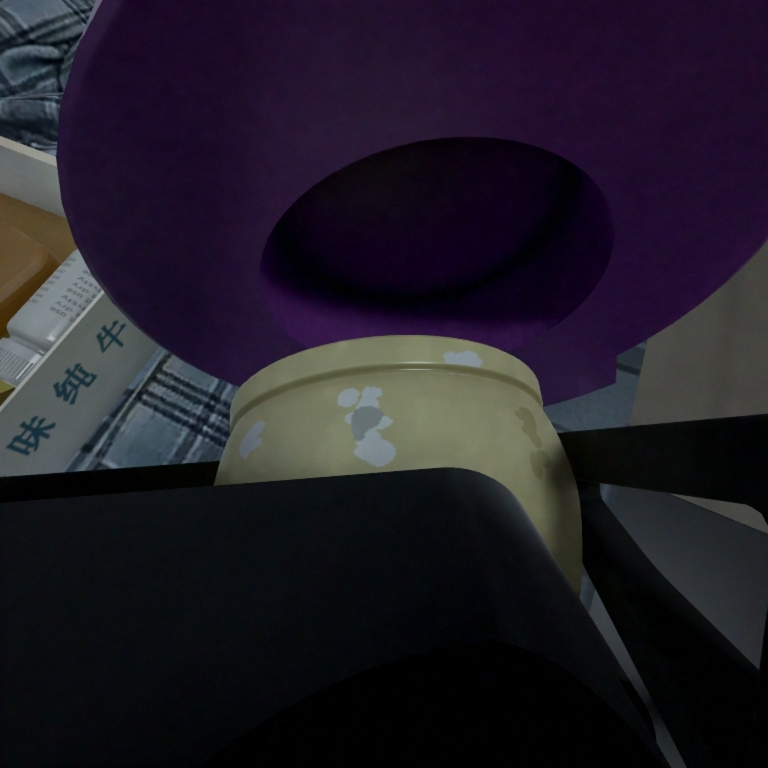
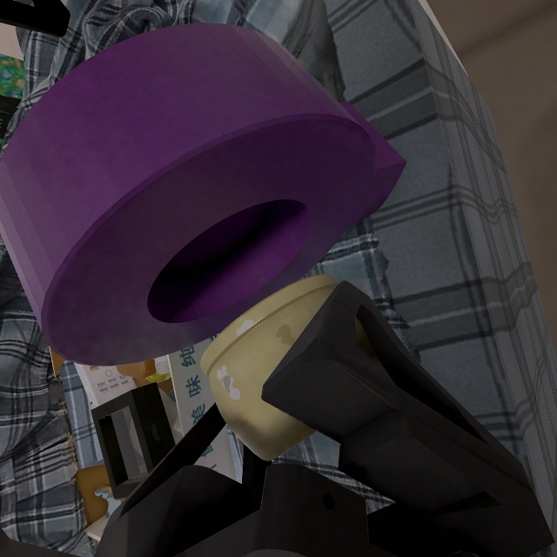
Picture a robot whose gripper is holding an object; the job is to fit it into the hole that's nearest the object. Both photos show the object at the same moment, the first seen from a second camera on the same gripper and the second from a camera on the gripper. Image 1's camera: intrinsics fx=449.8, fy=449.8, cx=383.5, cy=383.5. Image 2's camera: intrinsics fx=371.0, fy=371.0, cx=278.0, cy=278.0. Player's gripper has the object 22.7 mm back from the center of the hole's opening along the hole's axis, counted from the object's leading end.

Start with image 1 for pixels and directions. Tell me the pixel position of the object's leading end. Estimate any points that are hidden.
(385, 411)
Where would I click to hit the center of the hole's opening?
(432, 293)
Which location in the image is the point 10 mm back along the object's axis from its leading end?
(389, 451)
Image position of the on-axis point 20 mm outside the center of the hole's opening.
(443, 368)
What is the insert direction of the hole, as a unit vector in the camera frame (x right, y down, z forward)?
[-0.07, -0.90, 0.44]
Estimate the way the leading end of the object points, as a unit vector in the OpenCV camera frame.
[-0.07, -0.90, 0.44]
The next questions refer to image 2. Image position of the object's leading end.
(269, 322)
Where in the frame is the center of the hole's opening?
(236, 267)
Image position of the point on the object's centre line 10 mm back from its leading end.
(281, 340)
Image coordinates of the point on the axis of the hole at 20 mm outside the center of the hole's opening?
(262, 305)
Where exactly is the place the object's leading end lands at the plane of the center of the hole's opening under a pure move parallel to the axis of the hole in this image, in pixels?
(243, 283)
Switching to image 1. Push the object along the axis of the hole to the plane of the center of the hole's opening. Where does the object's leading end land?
(379, 331)
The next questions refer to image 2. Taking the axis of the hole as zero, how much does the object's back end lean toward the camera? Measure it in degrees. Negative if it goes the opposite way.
0
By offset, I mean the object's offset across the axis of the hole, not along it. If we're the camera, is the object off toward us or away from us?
away from us
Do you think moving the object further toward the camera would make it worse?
No
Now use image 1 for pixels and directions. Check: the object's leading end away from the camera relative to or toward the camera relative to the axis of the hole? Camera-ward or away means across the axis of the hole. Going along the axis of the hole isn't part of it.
Away
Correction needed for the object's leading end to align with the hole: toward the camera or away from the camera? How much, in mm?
Toward, 13.9 mm
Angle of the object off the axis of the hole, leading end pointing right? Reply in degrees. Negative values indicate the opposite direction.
0
